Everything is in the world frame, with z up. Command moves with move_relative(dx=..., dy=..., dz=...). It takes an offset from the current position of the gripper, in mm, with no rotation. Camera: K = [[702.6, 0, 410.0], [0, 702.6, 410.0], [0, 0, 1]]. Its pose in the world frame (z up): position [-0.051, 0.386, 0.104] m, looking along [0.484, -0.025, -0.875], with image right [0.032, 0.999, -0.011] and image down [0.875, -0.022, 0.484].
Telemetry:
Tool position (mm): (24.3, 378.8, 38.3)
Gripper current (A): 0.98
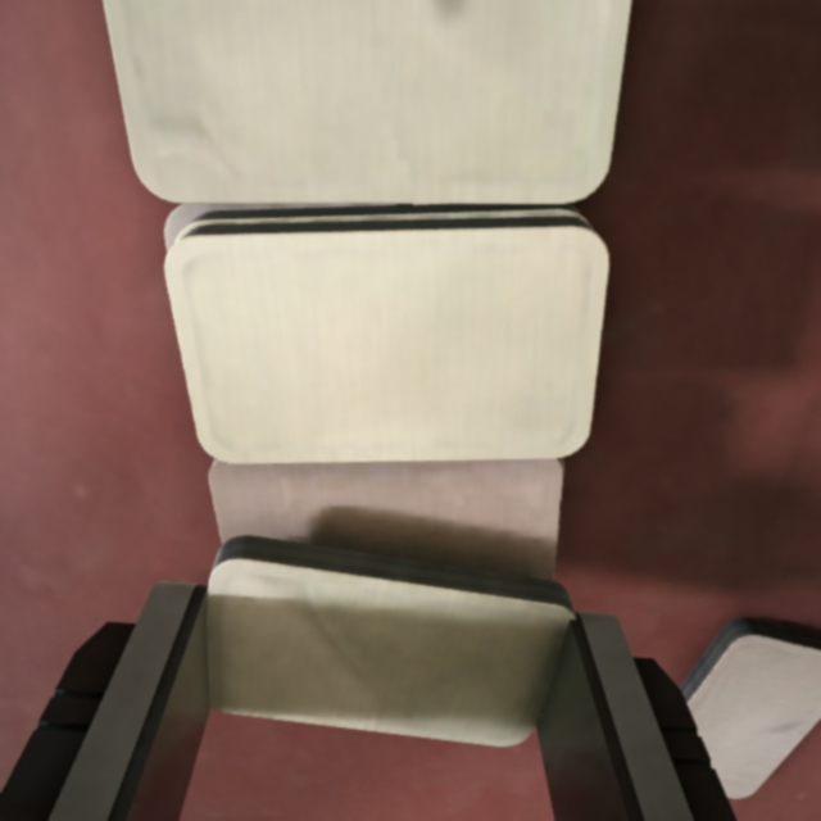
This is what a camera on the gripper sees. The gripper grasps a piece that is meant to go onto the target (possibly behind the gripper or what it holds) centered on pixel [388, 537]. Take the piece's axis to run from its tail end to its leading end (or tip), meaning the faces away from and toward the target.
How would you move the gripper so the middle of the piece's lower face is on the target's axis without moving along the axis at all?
move_relative(dx=-11.4, dy=0.8, dz=0.0)
